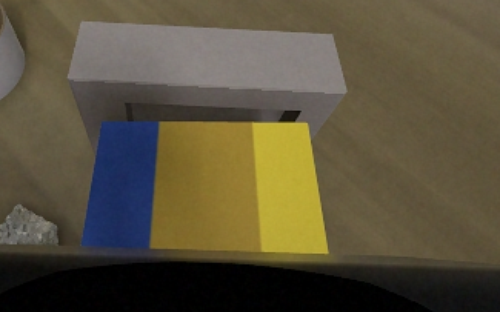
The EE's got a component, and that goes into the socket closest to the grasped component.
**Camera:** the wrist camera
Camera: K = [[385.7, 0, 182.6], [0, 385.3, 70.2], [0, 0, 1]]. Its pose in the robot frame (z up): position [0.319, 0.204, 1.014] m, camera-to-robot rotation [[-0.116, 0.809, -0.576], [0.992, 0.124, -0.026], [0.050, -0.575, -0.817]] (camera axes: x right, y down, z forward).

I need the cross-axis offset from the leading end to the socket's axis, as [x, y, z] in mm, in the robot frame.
[-0.4, 4.3, -20.8]
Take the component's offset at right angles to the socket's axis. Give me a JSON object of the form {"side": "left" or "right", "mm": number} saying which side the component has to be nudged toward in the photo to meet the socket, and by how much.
{"side": "right", "mm": 2}
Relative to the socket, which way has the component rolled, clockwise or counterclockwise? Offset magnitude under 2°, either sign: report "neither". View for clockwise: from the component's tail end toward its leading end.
counterclockwise
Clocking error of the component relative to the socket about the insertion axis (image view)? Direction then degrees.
CCW 5.8 deg
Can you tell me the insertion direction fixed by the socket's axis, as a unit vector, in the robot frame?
[-1.00, -0.09, 0.00]
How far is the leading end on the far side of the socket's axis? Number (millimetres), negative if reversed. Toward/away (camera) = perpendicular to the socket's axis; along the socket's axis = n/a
-21
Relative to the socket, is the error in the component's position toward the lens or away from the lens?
Toward the lens
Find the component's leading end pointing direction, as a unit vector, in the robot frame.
[-1.00, -0.08, 0.03]
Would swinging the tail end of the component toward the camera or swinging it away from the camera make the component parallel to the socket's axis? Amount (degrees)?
toward, 1.5°
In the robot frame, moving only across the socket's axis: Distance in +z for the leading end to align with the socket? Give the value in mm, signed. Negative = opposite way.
-21
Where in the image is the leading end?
(203, 148)
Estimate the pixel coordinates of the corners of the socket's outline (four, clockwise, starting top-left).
(124, 102), (301, 110), (273, 156), (132, 150)
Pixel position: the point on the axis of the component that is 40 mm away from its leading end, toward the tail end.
(203, 240)
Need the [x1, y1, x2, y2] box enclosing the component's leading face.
[101, 121, 307, 170]
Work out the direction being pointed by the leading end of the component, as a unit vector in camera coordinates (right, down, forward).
[0.04, -0.83, 0.56]
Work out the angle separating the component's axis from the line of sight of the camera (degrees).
67.6°
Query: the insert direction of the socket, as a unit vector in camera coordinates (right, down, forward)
[0.03, -0.82, 0.58]
